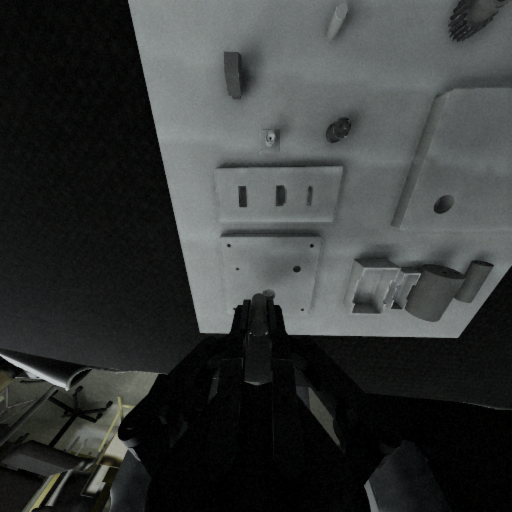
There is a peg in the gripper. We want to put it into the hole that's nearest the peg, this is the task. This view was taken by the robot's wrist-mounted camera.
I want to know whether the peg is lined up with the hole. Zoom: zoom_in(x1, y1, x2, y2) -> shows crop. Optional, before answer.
zoom_in(220, 260, 330, 370)
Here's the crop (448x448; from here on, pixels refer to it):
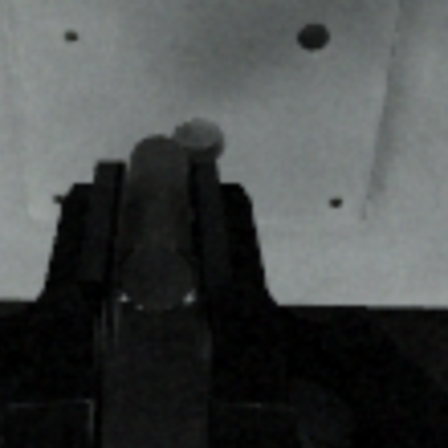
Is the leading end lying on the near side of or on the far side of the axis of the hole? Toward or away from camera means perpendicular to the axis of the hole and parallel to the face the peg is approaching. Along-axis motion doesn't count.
Near side
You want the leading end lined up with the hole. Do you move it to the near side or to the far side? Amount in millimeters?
10.1 mm to the far side
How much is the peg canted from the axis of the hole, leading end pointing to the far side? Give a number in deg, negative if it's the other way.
12
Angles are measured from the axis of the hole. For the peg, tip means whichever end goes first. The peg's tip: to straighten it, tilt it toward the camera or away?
Toward, by 12°.
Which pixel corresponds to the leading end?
(158, 161)
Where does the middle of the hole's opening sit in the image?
(198, 142)
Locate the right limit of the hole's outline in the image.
(226, 142)
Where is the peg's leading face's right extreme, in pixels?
(187, 161)
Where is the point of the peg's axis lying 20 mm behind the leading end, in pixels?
(157, 200)
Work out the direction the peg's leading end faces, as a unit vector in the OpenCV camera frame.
[0.03, -0.22, 0.98]
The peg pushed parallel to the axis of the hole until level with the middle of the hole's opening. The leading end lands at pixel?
(159, 116)
